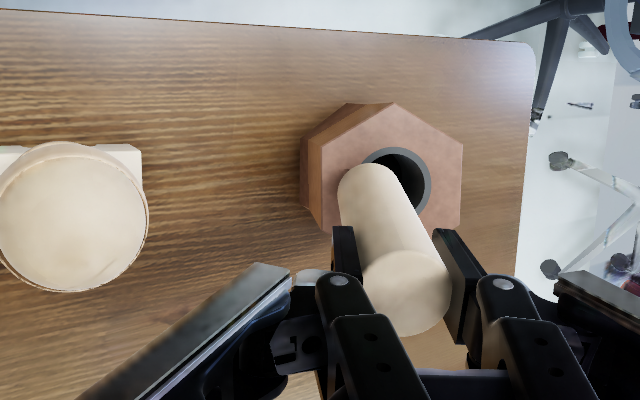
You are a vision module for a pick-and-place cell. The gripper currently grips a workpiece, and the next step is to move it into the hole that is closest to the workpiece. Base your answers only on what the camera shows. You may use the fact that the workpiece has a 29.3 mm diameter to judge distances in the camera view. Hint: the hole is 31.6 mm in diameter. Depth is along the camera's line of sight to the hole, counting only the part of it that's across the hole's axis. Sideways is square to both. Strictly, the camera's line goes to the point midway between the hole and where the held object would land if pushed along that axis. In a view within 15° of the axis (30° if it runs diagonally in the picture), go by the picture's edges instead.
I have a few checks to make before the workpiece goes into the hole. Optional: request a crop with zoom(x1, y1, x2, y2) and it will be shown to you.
zoom(250, 130, 520, 400)
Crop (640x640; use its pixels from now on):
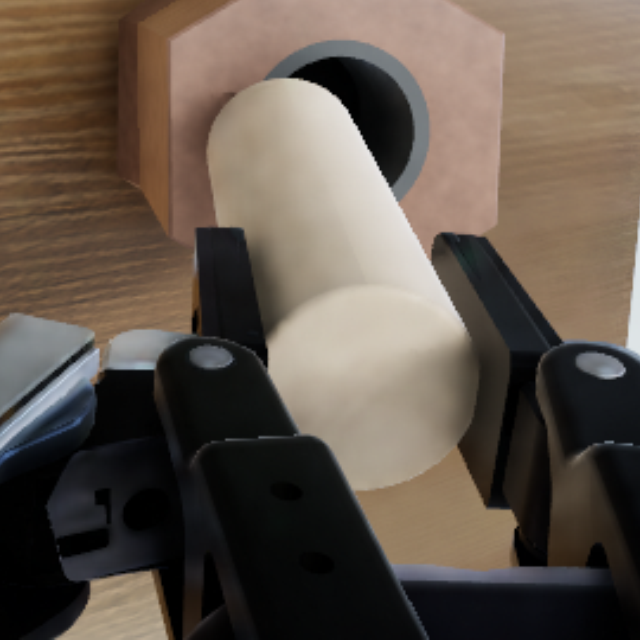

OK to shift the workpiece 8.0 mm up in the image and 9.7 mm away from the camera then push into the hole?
Not yet. Swing the workpiece's rear end 12 deg up in the image, pivoting on its leading end. Then make that move, and guide it straight in.

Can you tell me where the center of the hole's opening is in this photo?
[337, 135]

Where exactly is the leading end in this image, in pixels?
[281, 149]

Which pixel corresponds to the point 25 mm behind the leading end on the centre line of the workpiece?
[297, 196]

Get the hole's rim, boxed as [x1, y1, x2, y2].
[260, 56, 414, 212]

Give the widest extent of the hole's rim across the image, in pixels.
159

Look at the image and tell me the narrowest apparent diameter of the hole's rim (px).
150

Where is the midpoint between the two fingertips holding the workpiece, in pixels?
[330, 288]

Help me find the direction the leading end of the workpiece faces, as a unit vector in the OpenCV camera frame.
[-0.02, -0.35, 0.94]

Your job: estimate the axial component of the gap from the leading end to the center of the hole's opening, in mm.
4.3

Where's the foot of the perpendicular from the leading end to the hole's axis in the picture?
[343, 138]

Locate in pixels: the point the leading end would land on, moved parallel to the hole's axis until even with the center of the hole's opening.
[276, 145]

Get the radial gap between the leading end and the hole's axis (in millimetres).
12.6
